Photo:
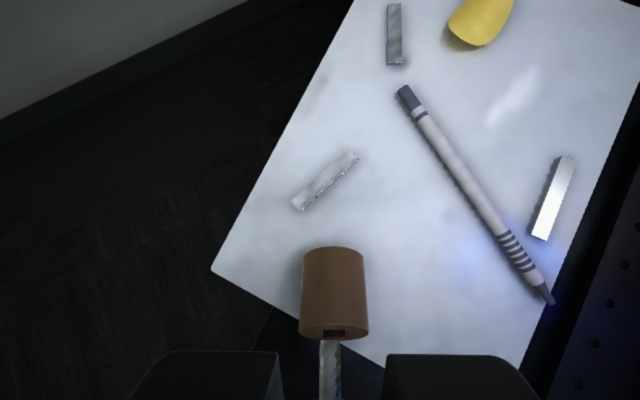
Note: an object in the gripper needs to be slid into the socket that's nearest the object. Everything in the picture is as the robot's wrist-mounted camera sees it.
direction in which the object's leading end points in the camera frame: [0.02, -0.81, 0.58]
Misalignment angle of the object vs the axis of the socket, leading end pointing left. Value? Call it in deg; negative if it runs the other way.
0
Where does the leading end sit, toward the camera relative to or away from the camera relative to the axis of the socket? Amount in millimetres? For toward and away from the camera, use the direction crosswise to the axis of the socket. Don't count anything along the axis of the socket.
Can't tell exactly from this view: somewhere between 3 mm toward and 7 mm away. I'd look again from closer, or from another side.
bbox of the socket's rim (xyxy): [321, 329, 345, 337]
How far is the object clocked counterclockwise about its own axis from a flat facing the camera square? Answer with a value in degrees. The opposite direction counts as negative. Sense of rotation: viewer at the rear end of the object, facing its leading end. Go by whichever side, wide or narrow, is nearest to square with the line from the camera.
-3
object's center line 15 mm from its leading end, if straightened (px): (329, 375)
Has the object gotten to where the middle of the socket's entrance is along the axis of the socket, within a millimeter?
no
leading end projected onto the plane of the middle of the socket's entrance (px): (329, 333)
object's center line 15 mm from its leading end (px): (329, 375)
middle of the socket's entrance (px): (333, 333)
